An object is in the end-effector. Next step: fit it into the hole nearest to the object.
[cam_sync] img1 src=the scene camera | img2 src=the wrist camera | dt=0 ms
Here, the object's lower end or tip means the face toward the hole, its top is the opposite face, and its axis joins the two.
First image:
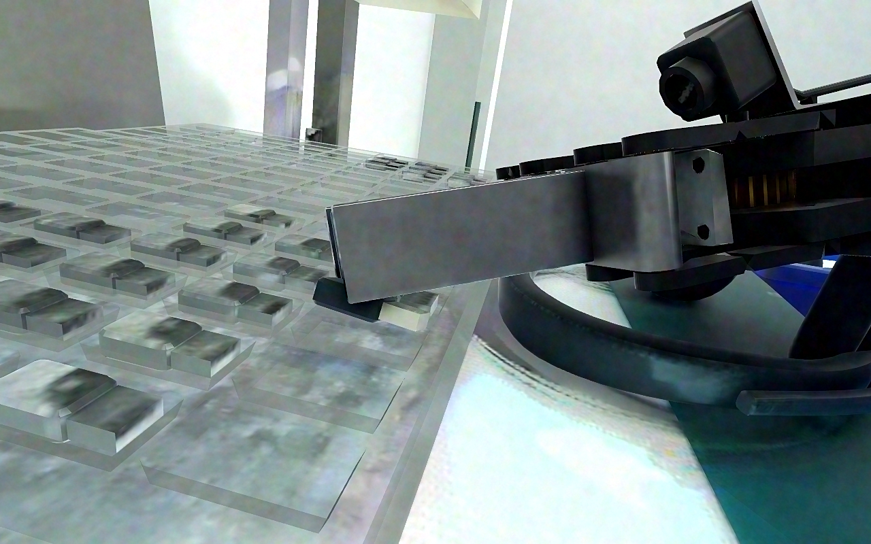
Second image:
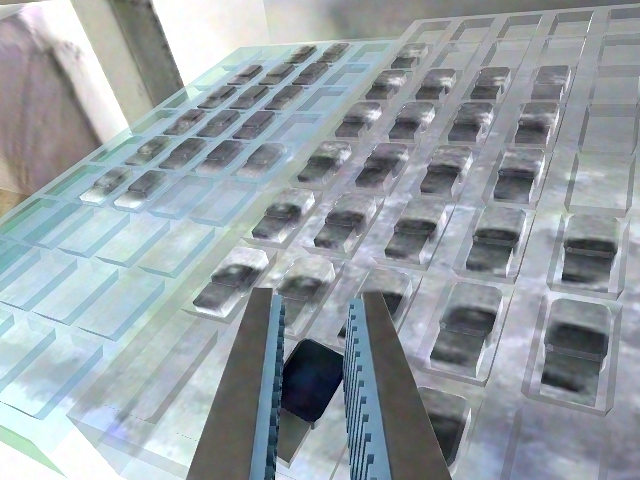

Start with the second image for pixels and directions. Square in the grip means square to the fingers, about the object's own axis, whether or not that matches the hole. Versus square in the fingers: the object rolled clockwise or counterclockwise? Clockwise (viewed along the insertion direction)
clockwise
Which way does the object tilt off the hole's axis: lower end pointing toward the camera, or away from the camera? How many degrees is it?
away, 17°
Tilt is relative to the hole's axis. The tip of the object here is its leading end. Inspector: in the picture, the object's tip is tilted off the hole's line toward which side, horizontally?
Left
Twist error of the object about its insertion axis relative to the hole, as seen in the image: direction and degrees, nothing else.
clockwise 4°
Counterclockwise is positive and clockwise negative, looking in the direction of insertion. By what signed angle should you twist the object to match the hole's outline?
+4°
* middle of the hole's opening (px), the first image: (363, 328)
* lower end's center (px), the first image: (368, 317)
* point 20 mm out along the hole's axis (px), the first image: (370, 260)
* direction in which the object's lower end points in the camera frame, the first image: [-0.29, 0.96, 0.02]
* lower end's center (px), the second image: (298, 404)
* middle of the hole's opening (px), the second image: (319, 413)
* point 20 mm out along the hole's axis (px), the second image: (300, 364)
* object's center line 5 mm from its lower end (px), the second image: (298, 396)
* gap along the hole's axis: 5.3 mm
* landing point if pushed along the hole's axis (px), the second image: (303, 417)
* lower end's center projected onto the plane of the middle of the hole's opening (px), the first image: (366, 335)
